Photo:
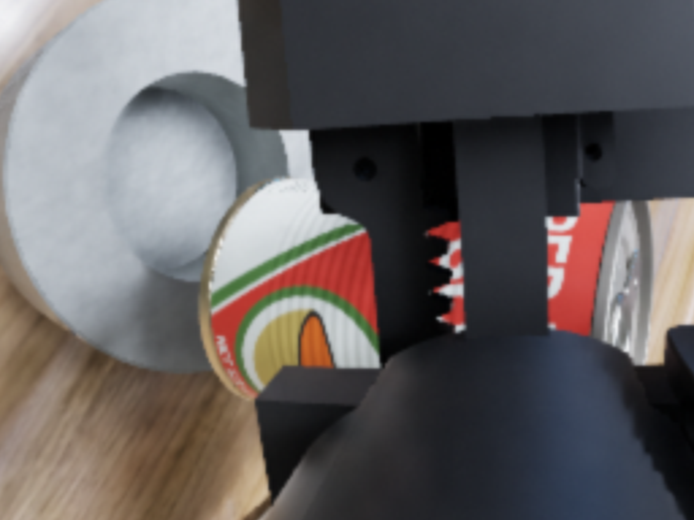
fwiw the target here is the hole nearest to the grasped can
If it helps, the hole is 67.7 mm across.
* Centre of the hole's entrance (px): x=201, y=175
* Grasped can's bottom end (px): x=278, y=290
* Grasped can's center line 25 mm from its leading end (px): x=349, y=300
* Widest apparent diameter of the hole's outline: 210 px
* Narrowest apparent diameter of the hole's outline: 186 px
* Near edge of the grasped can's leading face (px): x=198, y=292
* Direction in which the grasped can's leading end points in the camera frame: [-0.83, -0.01, 0.56]
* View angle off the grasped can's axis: 52.4 degrees
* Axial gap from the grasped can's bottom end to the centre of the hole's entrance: 29.0 mm
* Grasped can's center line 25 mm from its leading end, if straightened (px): x=329, y=300
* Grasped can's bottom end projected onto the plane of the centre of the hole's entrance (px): x=230, y=281

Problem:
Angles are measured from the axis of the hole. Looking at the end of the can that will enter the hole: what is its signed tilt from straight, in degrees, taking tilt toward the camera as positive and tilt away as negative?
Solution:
18.9°

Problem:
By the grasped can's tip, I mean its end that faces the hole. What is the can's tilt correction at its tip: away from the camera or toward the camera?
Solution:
The tip needs 18.9° away from the camera.

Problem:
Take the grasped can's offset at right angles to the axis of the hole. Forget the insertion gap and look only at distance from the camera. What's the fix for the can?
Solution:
Move it toward the camera.

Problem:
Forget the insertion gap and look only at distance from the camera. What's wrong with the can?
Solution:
Too far from the camera.
